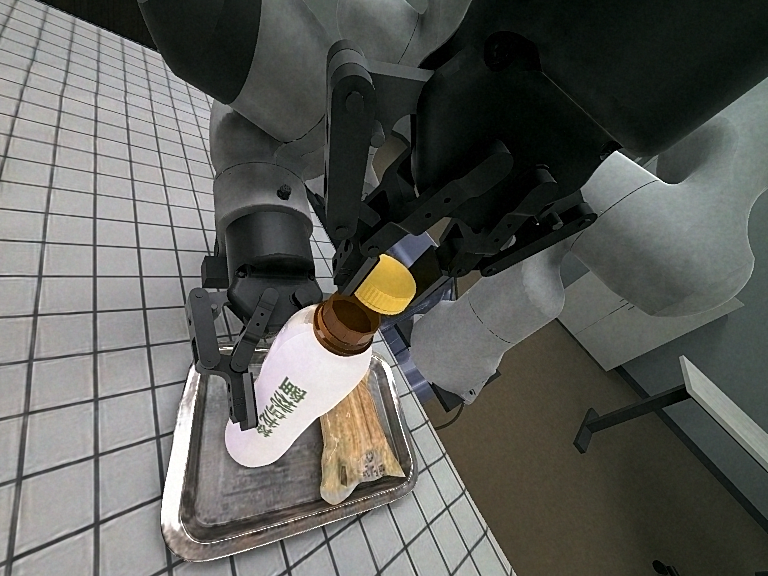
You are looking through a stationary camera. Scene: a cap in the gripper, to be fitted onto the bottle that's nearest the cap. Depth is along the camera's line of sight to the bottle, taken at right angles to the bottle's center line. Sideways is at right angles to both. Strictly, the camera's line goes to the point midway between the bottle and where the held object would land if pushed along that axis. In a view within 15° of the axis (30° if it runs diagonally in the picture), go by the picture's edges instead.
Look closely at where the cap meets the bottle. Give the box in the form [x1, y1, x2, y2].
[300, 230, 420, 350]
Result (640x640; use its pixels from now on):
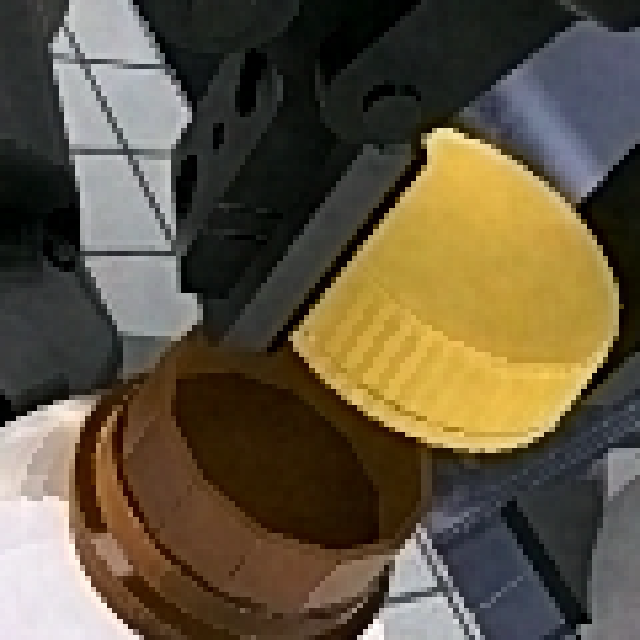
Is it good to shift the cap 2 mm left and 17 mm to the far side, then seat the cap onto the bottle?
No. That move goes the wrong way. Tilt the cap's upper end 4° right, pivoting on its lower end. Shift the cap 2 mm left and 17 mm to the near side. Then slide it straight on.
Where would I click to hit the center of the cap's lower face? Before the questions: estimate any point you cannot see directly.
(420, 315)
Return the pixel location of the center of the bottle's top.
(302, 429)
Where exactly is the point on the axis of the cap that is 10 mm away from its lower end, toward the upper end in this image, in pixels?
(461, 256)
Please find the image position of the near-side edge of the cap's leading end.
(349, 405)
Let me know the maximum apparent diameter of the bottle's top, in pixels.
307 px
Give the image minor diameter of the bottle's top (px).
205 px
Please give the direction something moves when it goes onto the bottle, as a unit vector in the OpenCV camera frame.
[-0.52, 0.63, 0.57]
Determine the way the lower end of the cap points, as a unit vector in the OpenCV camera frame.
[-0.47, 0.66, 0.59]
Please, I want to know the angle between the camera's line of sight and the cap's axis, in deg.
53°
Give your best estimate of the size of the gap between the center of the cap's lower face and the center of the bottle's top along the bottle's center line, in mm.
10 mm
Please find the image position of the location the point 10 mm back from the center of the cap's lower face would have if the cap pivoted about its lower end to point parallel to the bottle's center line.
(466, 259)
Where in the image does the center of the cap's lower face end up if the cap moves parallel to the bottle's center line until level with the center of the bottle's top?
(377, 368)
